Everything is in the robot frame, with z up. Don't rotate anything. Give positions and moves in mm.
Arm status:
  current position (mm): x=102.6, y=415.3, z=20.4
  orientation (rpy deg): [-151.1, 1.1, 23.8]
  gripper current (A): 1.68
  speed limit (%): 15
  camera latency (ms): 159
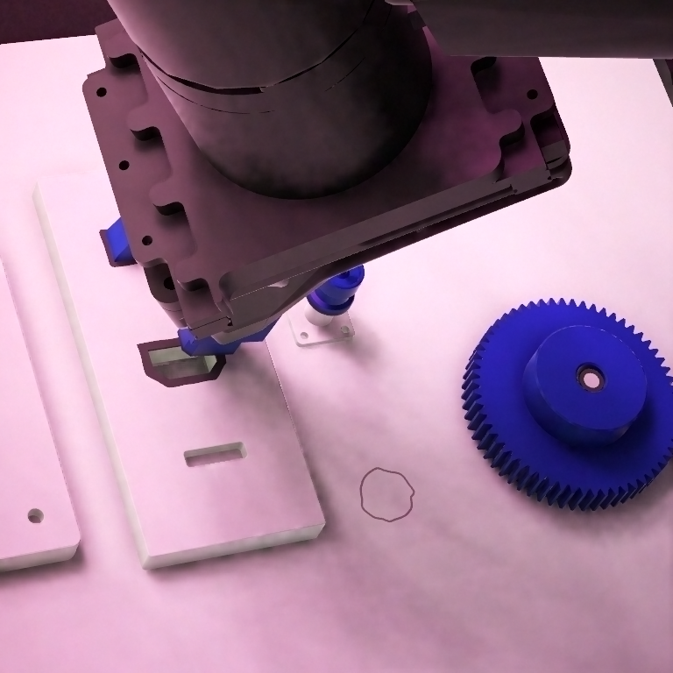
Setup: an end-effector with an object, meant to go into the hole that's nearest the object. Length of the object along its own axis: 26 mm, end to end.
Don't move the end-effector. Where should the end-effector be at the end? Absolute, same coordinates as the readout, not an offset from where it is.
x=102.6, y=415.3, z=20.4

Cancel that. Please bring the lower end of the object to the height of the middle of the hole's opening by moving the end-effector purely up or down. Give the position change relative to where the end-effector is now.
x=0.0, y=0.0, z=-2.1
